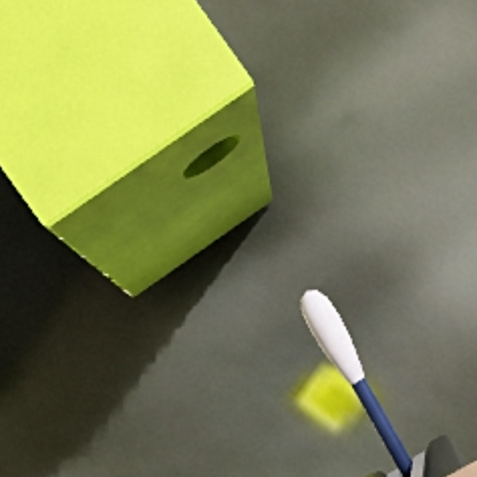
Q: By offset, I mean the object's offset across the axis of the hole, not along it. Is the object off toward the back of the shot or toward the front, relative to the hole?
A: Toward the back
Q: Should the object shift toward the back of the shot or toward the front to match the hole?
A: Toward the front
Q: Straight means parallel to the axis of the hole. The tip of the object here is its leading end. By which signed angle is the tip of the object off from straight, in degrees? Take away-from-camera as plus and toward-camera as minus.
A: -6°
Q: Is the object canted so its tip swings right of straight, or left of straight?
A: Right
